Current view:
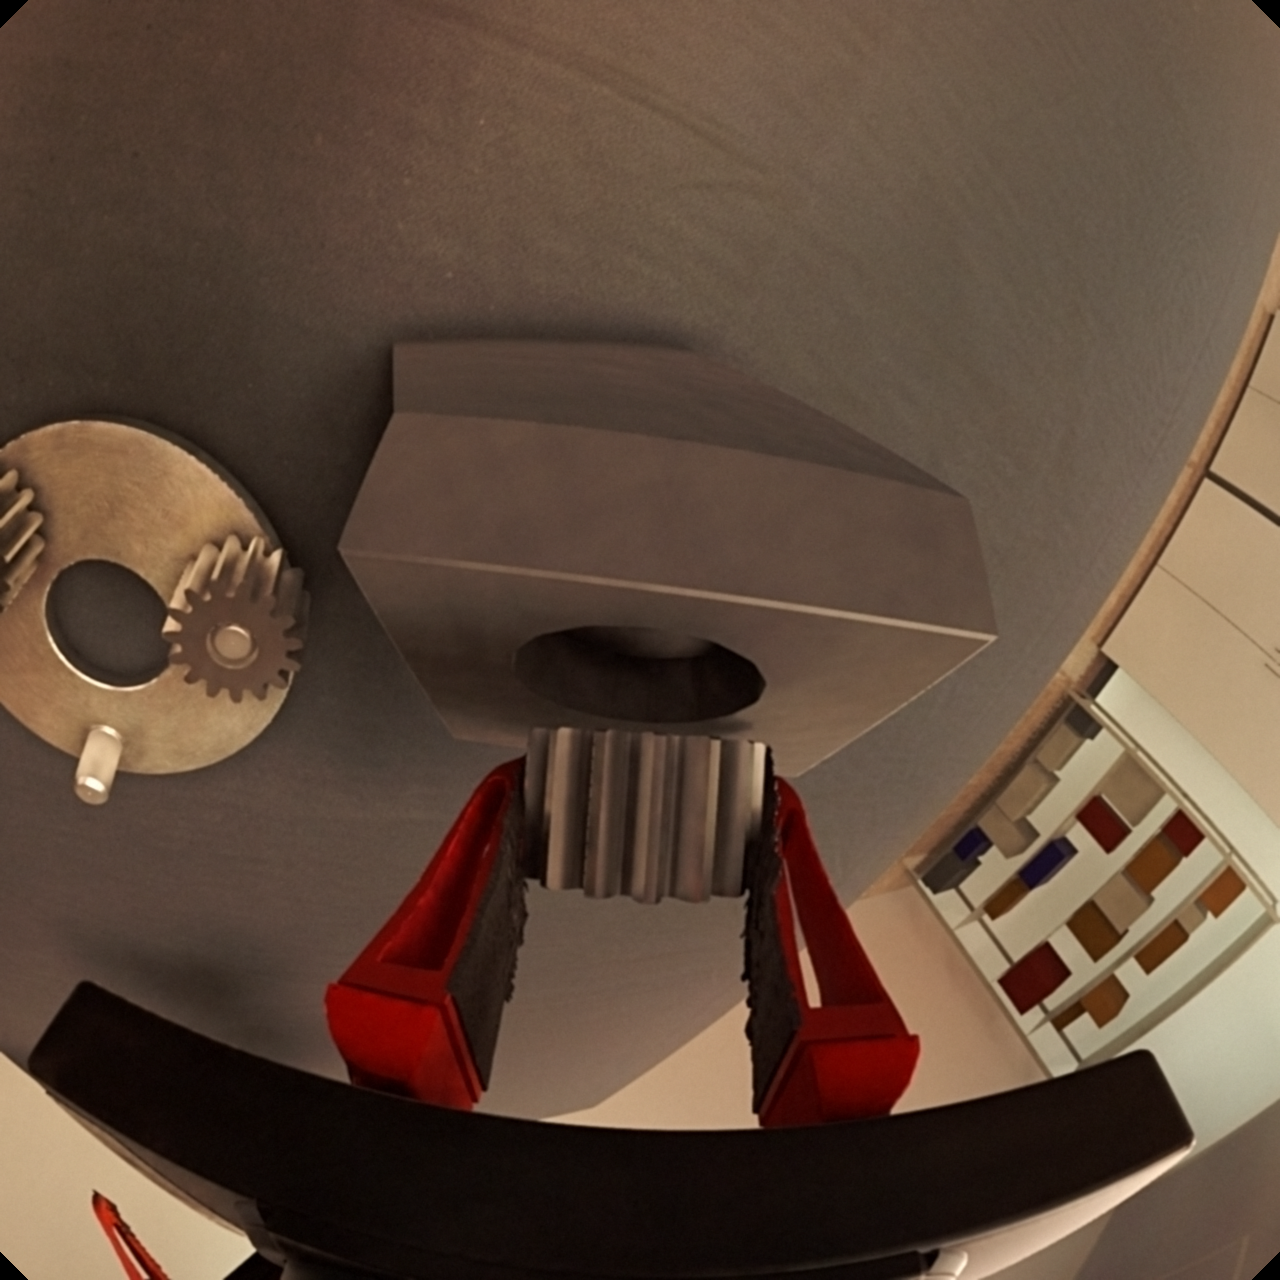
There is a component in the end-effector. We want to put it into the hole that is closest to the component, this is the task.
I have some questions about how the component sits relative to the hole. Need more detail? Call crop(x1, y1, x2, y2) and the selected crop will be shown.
crop(370, 540, 830, 1000)
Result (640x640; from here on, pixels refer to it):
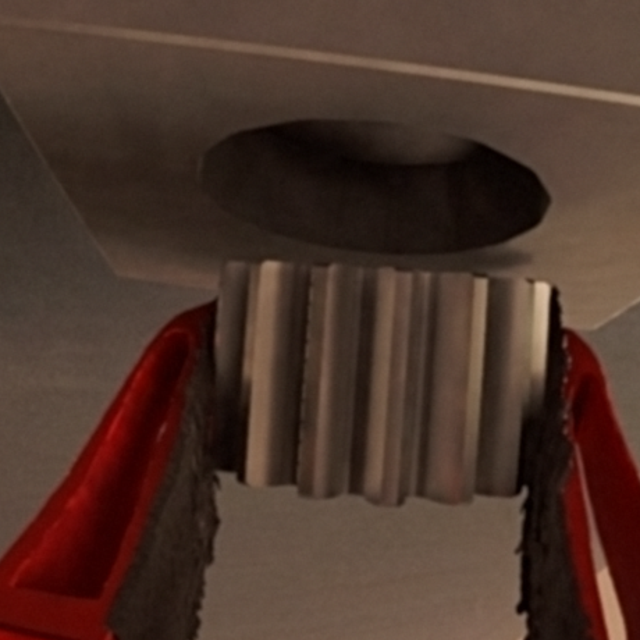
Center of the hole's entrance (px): (372, 199)
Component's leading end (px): (384, 276)
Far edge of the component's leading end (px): (381, 283)
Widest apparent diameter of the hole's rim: 353 px
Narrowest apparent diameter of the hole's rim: 131 px
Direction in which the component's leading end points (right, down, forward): [0.07, -0.98, 0.21]
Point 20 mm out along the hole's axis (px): (357, 351)
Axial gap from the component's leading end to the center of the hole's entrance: 9.3 mm
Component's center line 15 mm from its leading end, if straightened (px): (373, 391)
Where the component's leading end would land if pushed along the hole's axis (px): (390, 209)
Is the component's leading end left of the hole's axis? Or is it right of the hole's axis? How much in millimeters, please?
2.5 mm right
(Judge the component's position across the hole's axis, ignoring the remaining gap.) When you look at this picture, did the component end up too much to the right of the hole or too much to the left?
right
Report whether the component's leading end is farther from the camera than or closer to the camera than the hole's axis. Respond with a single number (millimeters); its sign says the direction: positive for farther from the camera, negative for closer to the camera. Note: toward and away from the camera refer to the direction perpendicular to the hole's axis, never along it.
3.1
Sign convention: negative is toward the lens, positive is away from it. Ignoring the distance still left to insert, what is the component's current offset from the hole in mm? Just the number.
3.1
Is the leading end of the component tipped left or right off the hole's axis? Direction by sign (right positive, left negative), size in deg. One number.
-2
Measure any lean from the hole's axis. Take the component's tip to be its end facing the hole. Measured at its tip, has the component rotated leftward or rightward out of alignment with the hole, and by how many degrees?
Leftward, 2°
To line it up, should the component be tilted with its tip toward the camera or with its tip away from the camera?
Tilt it 13° with its tip away from the camera.
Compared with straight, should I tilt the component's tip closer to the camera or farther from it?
Farther from the camera.
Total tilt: 13°
